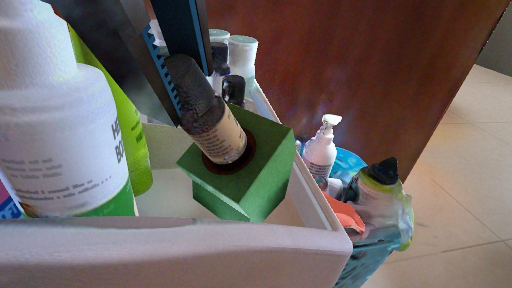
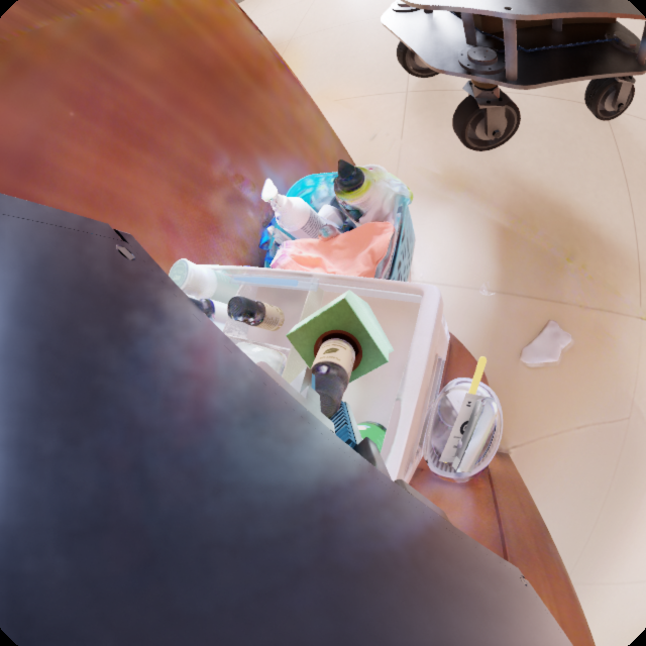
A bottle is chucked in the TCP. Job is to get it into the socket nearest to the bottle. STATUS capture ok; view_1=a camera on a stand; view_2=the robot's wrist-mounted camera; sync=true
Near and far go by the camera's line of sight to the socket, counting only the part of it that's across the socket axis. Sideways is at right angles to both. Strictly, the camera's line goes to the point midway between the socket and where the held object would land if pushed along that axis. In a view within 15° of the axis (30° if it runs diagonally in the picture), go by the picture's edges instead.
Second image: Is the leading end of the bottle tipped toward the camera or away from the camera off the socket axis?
toward

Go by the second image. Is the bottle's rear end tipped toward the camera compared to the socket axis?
no

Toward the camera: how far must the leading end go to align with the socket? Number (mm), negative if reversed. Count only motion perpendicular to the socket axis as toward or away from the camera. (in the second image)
-0.5
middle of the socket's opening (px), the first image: [228, 149]
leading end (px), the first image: [227, 146]
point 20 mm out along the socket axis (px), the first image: [216, 129]
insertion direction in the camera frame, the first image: [0.23, 0.53, 0.82]
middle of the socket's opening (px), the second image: [337, 353]
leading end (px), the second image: [337, 354]
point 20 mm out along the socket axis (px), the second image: [332, 365]
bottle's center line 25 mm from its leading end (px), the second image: [330, 373]
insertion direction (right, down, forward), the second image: [0.20, -0.30, 0.93]
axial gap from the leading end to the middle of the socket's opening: 3.1 mm
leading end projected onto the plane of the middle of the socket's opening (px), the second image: [337, 352]
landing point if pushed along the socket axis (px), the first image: [229, 148]
